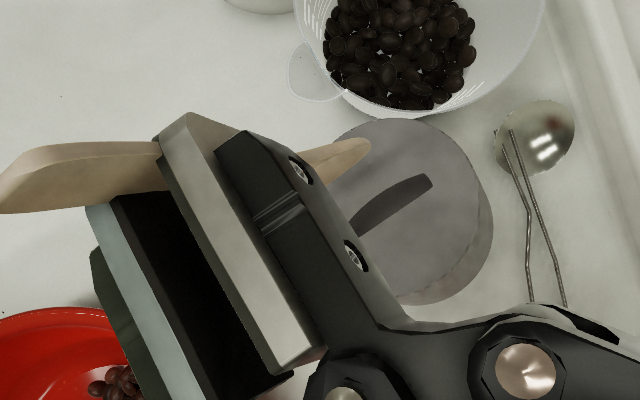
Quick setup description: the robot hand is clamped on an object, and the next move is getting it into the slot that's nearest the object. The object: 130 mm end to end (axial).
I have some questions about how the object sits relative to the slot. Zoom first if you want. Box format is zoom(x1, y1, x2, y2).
zoom(260, 70, 490, 300)
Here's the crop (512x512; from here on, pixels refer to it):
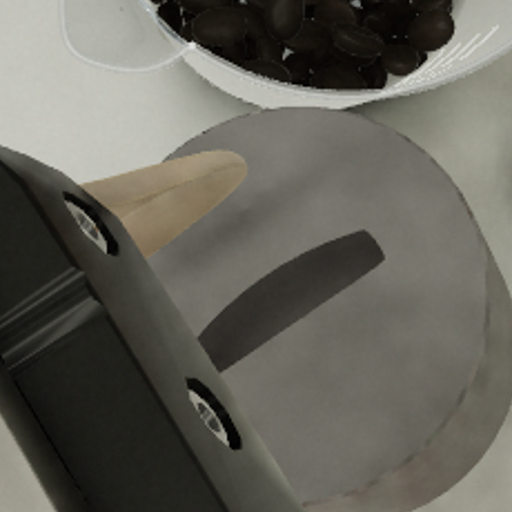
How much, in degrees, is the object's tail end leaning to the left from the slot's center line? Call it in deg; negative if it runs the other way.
-3
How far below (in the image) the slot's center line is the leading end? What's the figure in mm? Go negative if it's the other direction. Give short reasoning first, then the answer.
Leading end at (180, 224), slot at (278, 299)
Gap along the axis ≈ 27.5 mm
Pushed straight in, it lands at (237, 269)
Its miss has a component of 33.8 px toward the top of the picture
Scale that way ≈ 6.15 px/mm
Offset = 33.8 / 6.15 = 5.5 mm
So: -5.5
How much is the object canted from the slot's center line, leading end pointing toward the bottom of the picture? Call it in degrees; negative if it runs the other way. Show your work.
Leading end at (180, 224)
20 mm back along its center line: (137, 224)
If it were straight, that would be at (127, 182)
The difference has a component of 41.9 px toward the bottom of the picture
At about 7.58 px/mm, that's 41.9 / 7.58 = 5.5 mm
Its tail end leans asin(5.5 / 20) = 16° that way, so its leading end points toward the top of the picture
So: -16
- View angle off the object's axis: 16 degrees
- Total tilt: 16 degrees
